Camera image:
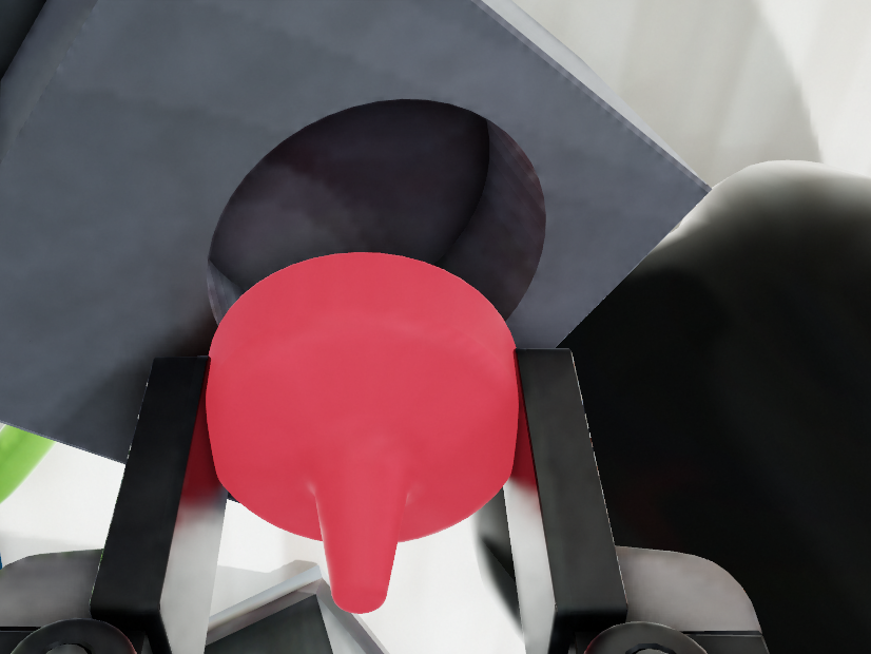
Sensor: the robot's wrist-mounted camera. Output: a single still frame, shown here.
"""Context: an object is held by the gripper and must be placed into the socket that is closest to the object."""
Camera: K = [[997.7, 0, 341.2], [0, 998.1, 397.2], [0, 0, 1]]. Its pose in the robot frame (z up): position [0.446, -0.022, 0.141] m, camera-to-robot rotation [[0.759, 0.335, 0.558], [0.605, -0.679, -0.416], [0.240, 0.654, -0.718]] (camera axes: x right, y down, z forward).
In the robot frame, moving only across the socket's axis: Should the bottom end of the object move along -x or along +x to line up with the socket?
-x
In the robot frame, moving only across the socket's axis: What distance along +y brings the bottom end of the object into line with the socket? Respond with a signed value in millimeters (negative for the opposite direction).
12
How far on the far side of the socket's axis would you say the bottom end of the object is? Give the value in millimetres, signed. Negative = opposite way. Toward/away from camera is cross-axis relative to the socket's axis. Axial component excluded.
11
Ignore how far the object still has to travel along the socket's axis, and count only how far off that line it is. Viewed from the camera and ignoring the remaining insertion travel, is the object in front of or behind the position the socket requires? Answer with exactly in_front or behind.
behind
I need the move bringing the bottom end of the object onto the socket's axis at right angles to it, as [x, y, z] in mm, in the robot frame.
[-4.9, 12.4, 0.0]
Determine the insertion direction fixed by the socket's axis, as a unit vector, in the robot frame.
[0.00, 0.00, -1.00]
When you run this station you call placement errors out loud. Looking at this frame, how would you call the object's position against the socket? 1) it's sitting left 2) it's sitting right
1
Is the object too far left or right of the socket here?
left
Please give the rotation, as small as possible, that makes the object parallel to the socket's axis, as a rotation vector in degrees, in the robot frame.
[-10, 12, 0]
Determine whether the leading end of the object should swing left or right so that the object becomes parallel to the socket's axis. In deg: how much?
left, 15°
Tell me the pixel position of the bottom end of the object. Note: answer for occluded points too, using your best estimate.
(362, 379)
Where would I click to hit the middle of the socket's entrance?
(381, 264)
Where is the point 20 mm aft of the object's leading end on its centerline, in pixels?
(360, 497)
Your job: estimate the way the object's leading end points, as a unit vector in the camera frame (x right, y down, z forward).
[0.03, -0.68, 0.73]
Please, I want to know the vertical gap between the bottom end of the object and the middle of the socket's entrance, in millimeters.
6 mm
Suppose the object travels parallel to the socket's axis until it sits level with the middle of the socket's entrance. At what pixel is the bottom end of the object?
(350, 348)
